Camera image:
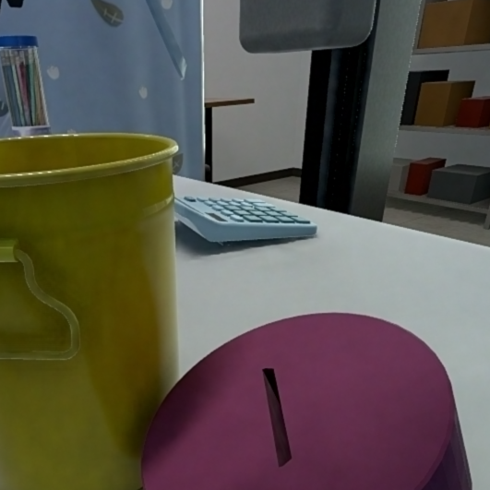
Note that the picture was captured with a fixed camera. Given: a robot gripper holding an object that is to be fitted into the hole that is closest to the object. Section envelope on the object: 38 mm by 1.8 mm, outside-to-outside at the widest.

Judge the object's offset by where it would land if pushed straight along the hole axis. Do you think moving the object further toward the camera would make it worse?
Yes
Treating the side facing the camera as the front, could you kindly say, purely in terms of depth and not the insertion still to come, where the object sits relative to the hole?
In front of it
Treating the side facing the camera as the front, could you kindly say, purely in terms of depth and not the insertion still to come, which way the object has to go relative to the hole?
Toward the back
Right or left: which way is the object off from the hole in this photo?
It's off to the right.
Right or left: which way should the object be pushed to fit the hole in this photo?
It should be pushed to the left.
